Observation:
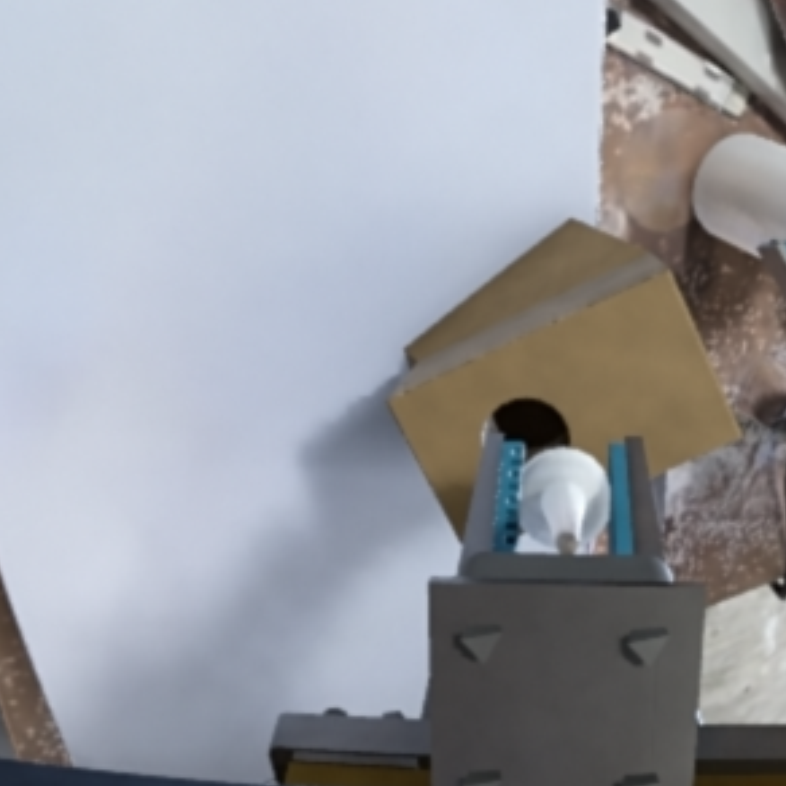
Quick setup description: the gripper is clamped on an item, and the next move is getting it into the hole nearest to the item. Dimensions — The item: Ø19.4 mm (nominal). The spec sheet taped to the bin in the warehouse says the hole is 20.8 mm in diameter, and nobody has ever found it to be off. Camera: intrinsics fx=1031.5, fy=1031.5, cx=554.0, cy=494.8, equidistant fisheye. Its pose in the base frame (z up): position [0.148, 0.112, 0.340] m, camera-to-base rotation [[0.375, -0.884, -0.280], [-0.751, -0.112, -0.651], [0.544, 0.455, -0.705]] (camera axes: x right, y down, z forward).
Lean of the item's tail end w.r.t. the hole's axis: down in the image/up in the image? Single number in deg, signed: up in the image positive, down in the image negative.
12

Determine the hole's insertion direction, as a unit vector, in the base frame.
[0.00, -0.60, -0.80]

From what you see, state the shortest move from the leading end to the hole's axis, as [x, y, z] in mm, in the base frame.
[-0.4, 7.4, -5.5]

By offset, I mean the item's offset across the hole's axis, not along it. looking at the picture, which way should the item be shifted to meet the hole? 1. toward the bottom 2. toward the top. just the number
2

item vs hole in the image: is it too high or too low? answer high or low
low

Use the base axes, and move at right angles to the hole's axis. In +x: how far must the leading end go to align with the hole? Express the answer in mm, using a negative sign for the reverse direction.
-0.4

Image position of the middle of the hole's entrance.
(526, 440)

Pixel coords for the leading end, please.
(562, 494)

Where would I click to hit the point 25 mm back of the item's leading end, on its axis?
(563, 508)

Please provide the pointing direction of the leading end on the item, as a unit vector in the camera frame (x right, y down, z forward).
[0.00, -0.10, 1.00]

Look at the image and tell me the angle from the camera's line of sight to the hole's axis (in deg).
14

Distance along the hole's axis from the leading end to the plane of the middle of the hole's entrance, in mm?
Can't tell exactly when looking along the axis: about 19 to 44 mm. A side view would help.

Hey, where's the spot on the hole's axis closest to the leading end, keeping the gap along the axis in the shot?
(519, 480)

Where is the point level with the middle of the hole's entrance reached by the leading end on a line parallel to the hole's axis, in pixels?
(563, 453)

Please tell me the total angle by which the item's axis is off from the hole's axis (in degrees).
12

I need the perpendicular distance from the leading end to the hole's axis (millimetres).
9.3
